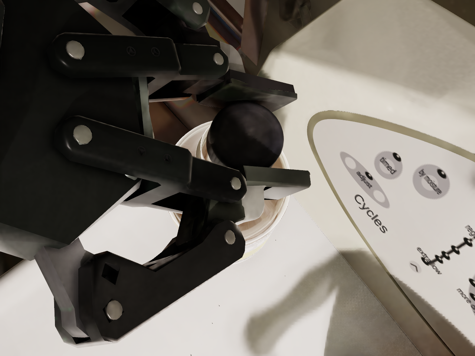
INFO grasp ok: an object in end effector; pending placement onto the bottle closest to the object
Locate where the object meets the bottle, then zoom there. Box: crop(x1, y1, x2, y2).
crop(160, 40, 330, 210)
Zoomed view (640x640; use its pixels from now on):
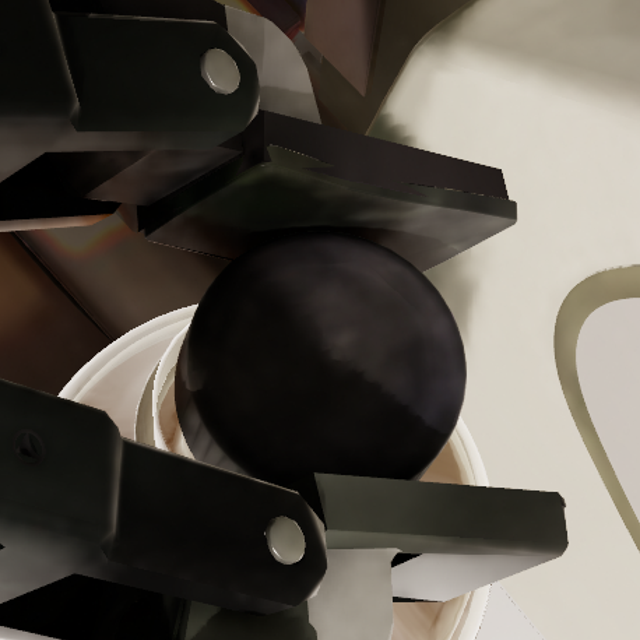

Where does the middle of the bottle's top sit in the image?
(261, 396)

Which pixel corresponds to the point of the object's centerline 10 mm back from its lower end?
(327, 364)

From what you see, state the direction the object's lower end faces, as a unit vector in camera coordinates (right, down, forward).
[-0.16, 0.24, 0.96]

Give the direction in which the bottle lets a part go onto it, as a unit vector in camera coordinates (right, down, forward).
[-0.03, 0.25, 0.97]

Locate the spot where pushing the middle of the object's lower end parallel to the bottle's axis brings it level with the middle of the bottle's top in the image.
(309, 410)

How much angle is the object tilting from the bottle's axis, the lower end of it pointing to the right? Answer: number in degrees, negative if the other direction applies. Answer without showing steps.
-7

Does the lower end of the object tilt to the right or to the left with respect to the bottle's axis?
Left

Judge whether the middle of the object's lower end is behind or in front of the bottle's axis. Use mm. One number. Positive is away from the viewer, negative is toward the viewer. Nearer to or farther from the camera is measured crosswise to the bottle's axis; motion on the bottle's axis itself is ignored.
-1.0
